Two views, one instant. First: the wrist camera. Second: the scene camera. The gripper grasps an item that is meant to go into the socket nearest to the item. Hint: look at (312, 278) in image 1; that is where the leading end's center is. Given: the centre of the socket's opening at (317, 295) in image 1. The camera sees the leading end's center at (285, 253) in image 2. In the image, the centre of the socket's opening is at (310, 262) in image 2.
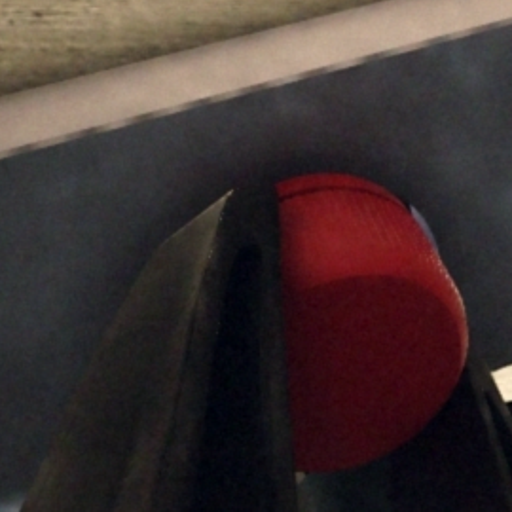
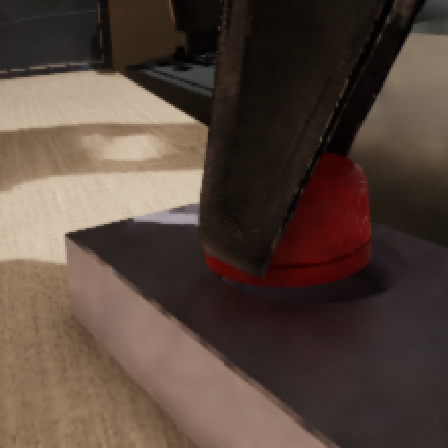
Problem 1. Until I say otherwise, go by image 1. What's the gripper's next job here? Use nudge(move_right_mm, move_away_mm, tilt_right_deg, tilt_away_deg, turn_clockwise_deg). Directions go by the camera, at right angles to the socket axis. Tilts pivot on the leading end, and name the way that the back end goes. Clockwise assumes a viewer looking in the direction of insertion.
nudge(-0.1, 6.1, 0, 0, 0)
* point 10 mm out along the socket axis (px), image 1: (336, 348)
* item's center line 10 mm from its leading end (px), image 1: (331, 332)
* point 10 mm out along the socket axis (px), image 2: (308, 213)
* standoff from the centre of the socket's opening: 3.5 mm
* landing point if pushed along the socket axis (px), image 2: (286, 270)
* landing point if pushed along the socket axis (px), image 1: (306, 261)
